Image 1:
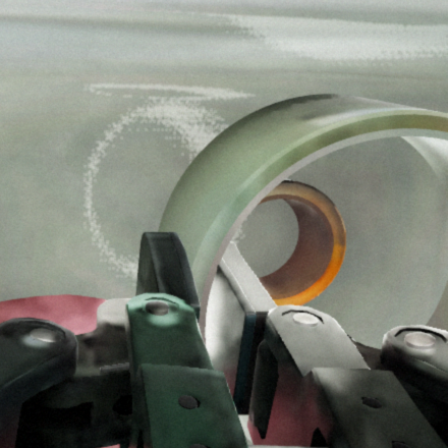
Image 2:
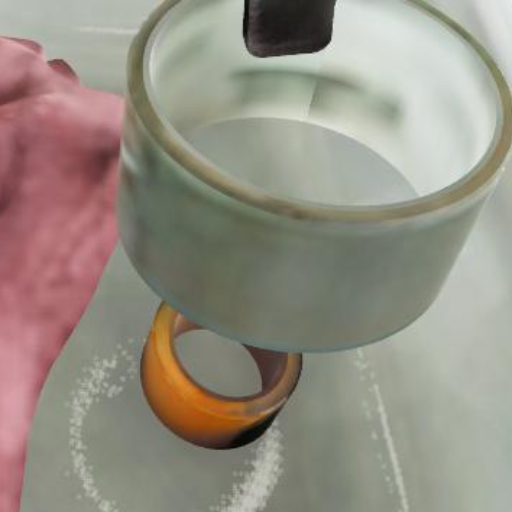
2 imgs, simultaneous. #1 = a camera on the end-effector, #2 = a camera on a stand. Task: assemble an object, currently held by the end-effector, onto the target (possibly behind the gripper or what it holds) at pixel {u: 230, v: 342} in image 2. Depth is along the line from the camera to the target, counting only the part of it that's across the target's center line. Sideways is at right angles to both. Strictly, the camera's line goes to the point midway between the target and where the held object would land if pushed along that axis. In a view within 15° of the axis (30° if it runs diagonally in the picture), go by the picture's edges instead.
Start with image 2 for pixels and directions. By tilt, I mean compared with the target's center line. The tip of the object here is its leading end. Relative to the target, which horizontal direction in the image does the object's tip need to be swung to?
Left
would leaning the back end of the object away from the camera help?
no
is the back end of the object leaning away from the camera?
yes
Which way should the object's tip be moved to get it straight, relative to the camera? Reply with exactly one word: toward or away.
away
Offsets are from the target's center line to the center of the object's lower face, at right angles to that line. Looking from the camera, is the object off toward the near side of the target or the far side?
Far side
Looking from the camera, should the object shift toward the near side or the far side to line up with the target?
Near side
